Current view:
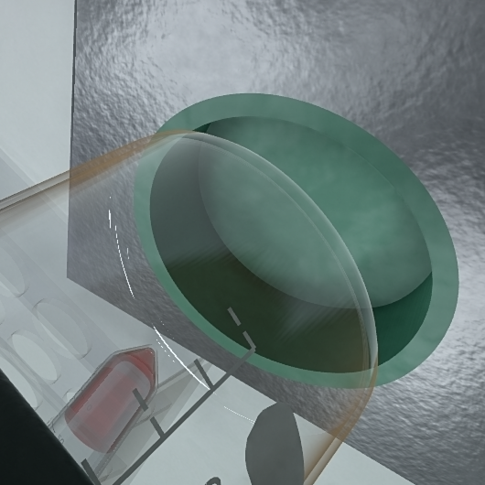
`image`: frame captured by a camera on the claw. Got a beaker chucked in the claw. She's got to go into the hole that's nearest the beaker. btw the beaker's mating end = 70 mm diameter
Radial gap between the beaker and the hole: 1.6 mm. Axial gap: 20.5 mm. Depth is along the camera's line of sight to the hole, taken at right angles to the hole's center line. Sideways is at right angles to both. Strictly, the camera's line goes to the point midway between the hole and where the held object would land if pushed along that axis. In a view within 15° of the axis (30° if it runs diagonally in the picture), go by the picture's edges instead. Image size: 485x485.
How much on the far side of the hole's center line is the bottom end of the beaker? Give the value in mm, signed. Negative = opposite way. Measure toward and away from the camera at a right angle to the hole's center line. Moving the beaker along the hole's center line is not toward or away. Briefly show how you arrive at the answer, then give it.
Leading end at [230, 281], hole at [275, 257]
Gap along the axis ≈ 20.5 mm
Pushed straight in, it lands at [269, 229]
Its miss has a component of 18.8 px towards the camera
Scale that way ≈ 3.06 px/mm
Offset = 18.8 / 3.06 = 6.1 mm
Answer: -6.1

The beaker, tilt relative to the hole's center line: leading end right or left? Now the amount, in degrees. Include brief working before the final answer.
Leading end at [230, 281]
30 mm back along its center line: [119, 371]
If it were straight, that would be at [149, 390]
The difference has a component of 35.9 px left
At about 5.92 px/mm, that's 35.9 / 5.92 = 6.1 mm
Its rear end leans asin(6.1 / 30) = 12° that way, so its leading end points right
Answer: 12 degrees right

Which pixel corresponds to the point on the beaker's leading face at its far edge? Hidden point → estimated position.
[186, 350]

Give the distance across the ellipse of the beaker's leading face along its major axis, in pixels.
332

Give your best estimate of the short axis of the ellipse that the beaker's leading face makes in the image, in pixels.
197

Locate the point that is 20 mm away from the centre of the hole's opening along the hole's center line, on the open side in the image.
[239, 309]

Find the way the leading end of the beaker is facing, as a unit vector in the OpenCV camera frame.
[0.64, -0.37, 0.67]

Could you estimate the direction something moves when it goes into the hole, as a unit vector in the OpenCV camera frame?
[0.46, -0.44, 0.77]

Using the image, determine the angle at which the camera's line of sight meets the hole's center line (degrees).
43
